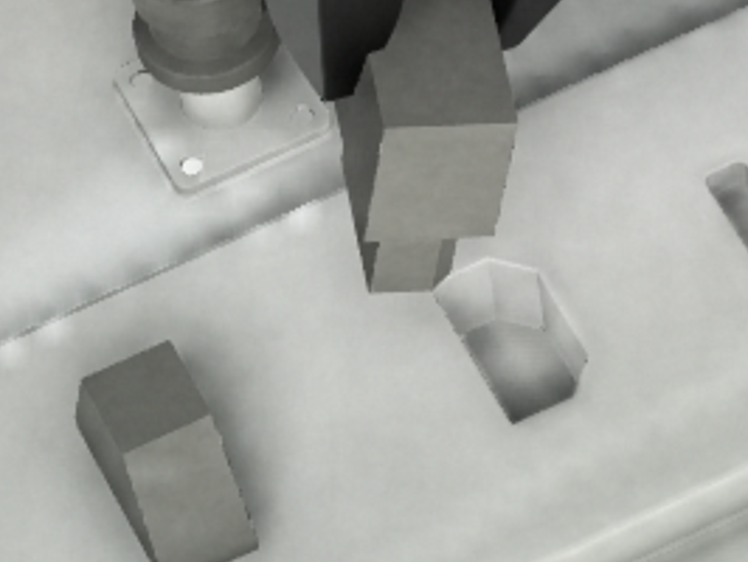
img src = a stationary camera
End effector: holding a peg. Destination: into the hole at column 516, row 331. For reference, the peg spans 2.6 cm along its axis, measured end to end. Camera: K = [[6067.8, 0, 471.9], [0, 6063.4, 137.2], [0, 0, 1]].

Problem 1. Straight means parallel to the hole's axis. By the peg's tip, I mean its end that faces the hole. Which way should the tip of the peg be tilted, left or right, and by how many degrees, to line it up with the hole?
Right, 13 degrees

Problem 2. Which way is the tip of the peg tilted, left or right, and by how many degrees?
Left, 13 degrees

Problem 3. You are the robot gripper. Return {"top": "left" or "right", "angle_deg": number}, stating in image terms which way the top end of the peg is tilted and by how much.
{"top": "right", "angle_deg": 13}

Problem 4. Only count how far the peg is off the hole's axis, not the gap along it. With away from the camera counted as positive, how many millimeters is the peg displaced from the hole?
-4.7 mm

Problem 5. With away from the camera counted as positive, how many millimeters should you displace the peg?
4.7 mm

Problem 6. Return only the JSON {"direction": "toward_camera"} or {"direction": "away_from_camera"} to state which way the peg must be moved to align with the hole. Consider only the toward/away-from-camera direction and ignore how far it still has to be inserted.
{"direction": "away_from_camera"}

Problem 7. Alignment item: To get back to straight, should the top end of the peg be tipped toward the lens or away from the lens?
The top end should be tipped 4° toward the lens.

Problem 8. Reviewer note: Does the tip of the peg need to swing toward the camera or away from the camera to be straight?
The tip needs to swing 4° away from the camera.

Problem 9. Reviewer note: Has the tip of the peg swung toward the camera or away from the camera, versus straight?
The tip has swung 4° toward the camera.

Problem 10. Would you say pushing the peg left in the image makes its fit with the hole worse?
Yes

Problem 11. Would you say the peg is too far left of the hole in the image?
Yes
